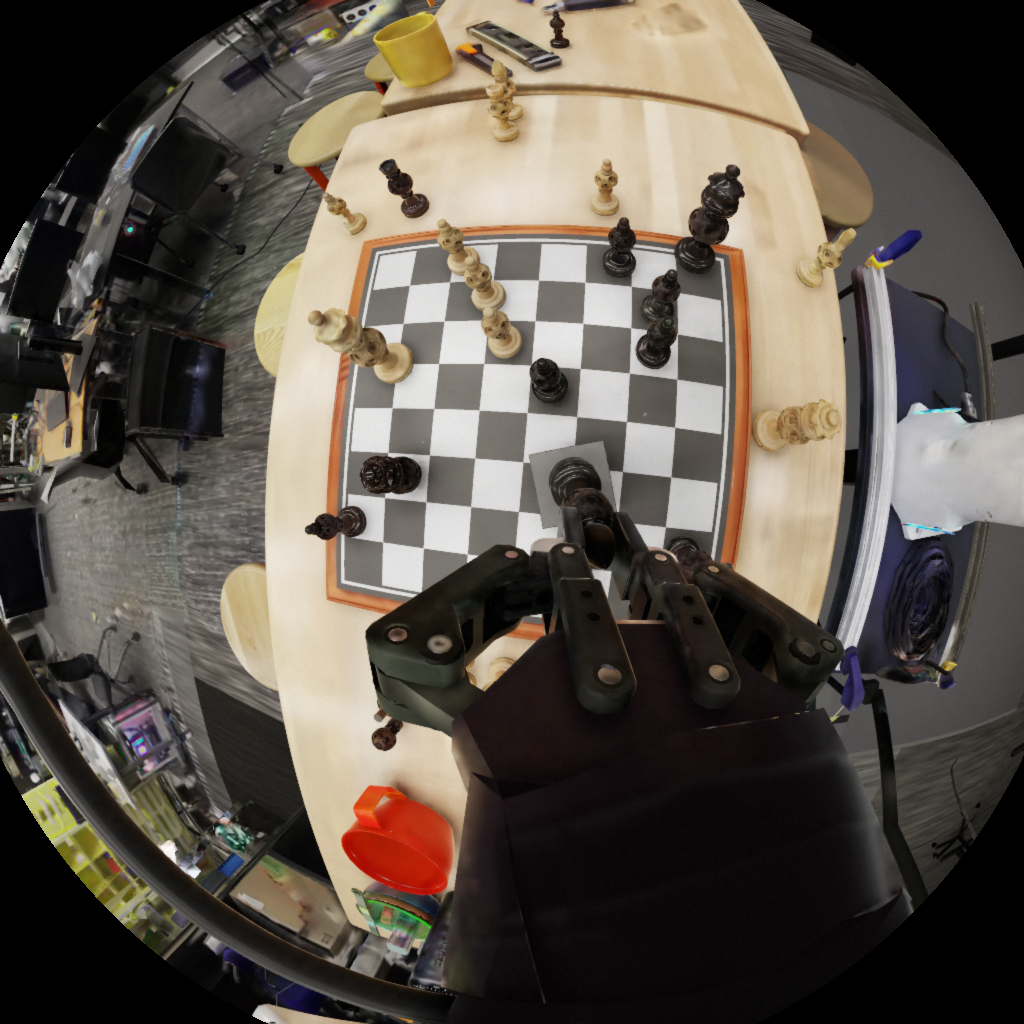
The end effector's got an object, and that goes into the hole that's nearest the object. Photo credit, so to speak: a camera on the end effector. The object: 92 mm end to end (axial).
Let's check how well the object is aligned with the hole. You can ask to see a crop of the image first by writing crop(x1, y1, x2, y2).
crop(490, 400, 700, 610)
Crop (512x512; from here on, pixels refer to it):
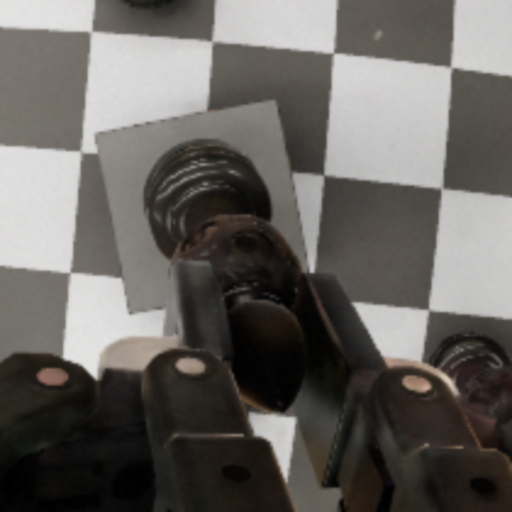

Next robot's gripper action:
Swing the object's back end 7.8 deg to the left and 20.0 deg toward the top of the picture, pivoting on its leading end. Then guide it straight in.
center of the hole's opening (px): [205, 201]
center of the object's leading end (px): [204, 201]
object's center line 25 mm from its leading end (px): [218, 242]
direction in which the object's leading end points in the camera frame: [0.02, -0.42, 0.91]
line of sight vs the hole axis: 0.9 deg

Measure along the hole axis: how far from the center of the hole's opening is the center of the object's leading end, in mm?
Unclear from nearly end-on: roughly 16 to 43 mm. A look from the side would help.
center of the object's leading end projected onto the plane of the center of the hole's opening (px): [205, 200]
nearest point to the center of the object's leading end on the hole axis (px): [203, 203]
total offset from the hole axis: 1 mm
